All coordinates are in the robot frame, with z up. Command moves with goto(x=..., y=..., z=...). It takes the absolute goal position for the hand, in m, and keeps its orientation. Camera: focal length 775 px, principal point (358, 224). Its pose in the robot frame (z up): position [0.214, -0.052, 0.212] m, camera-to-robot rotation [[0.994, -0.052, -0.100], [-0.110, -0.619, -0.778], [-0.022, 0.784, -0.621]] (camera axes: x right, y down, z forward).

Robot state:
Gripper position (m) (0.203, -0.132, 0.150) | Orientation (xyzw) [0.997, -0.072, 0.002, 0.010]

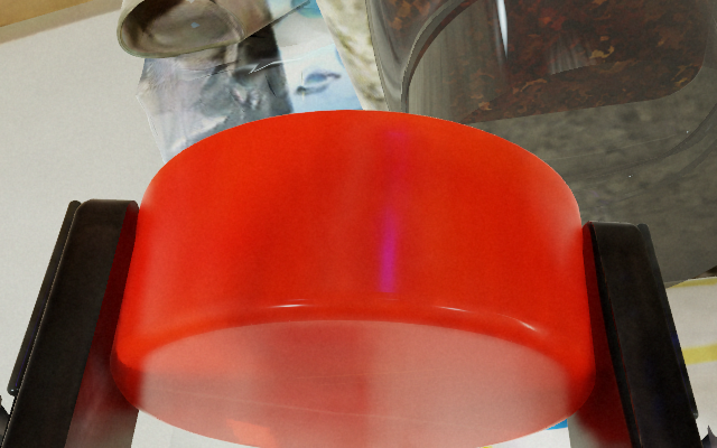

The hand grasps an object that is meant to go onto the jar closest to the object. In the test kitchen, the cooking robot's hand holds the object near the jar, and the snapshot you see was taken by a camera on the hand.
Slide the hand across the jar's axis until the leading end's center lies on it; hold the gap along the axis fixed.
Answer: goto(x=0.234, y=-0.136, z=0.150)
